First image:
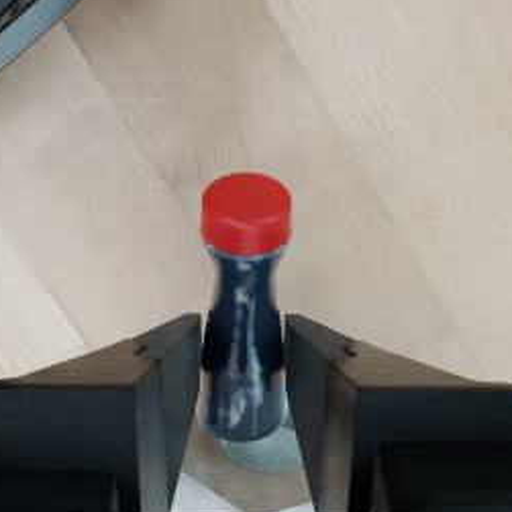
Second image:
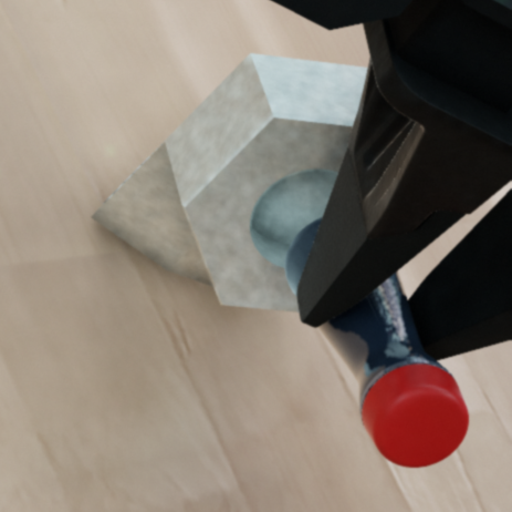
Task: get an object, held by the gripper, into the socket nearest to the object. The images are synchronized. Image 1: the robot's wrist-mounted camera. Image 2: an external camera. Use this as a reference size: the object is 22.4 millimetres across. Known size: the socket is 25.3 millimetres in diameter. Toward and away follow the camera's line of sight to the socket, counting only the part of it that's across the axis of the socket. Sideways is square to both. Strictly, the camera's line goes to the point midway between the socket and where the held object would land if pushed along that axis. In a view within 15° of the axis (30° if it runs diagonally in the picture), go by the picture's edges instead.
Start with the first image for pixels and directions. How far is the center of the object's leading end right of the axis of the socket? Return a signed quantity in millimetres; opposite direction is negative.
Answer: -7.4
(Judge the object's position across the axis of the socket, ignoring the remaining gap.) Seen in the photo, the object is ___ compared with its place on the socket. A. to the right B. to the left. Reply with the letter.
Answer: B
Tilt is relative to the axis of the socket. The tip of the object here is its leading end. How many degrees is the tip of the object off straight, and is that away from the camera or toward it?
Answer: 5°, away from the camera
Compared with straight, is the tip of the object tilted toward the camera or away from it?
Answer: The tip is tilted 5° away from the camera.
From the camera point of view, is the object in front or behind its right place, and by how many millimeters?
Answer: Behind, 2.5 mm
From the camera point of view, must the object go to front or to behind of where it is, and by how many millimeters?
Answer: To front, 2.5 mm
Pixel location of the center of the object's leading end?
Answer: (241, 408)
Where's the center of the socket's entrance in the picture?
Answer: (271, 433)
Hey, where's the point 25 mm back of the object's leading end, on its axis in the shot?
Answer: (243, 334)
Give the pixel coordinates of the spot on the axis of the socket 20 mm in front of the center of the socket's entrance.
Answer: (273, 372)
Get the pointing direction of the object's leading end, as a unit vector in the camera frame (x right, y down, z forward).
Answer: [-0.02, 0.72, 0.69]
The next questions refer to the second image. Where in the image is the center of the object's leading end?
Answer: (336, 258)
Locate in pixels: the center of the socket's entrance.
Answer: (309, 220)
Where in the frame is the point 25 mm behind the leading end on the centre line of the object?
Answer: (367, 321)
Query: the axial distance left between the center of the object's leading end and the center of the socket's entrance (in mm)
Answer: 5.8 mm
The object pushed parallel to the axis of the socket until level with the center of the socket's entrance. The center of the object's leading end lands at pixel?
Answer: (330, 243)
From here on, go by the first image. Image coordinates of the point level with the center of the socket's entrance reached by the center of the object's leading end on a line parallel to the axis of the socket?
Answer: (241, 425)
